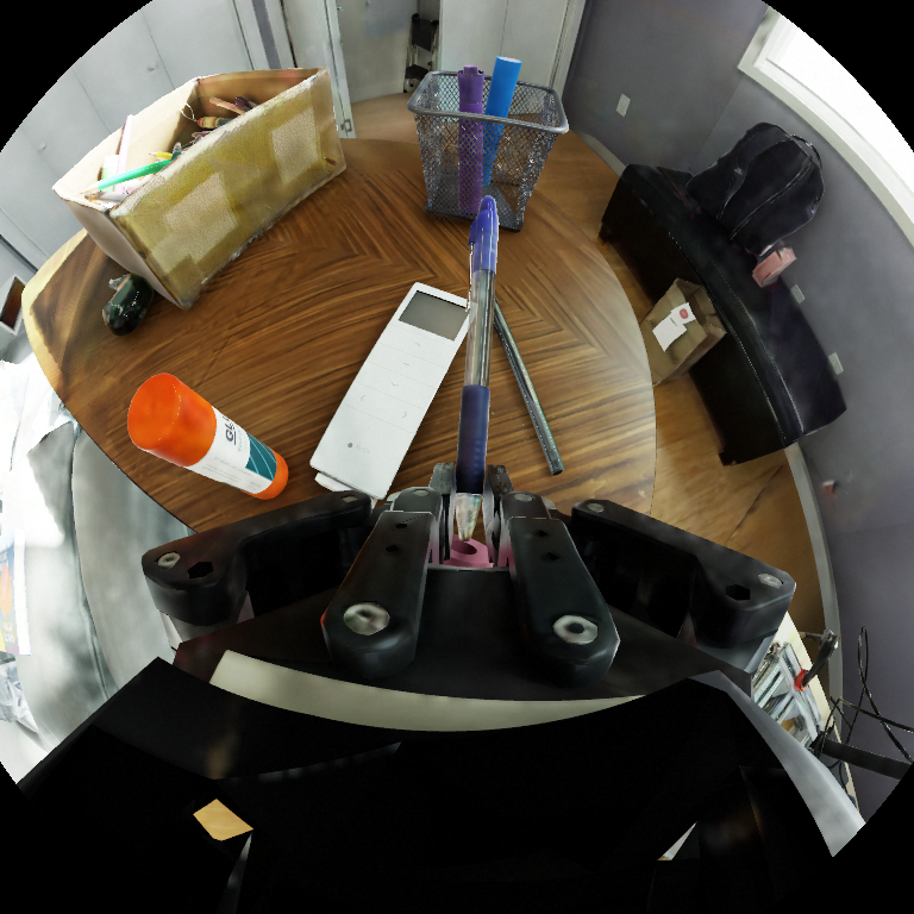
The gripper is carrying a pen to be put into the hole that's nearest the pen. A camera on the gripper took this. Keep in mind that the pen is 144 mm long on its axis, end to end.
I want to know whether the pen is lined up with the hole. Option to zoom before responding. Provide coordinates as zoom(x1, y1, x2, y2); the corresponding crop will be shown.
zoom(410, 440, 560, 590)
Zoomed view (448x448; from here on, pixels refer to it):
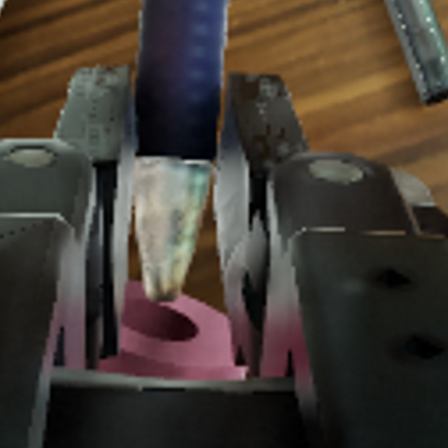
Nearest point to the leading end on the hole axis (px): (162, 292)
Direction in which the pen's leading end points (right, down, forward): [-0.07, 1.00, 0.02]
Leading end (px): (162, 301)
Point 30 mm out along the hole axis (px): (222, 103)
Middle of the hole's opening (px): (153, 319)

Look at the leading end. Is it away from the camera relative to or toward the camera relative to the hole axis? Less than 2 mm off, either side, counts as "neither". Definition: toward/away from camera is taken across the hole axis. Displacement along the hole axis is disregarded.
Toward

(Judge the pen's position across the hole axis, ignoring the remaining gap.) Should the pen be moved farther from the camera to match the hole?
Yes
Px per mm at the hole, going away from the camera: 2.7
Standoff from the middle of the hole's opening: 4 mm

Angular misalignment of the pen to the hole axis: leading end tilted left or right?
Right
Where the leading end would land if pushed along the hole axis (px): (153, 328)
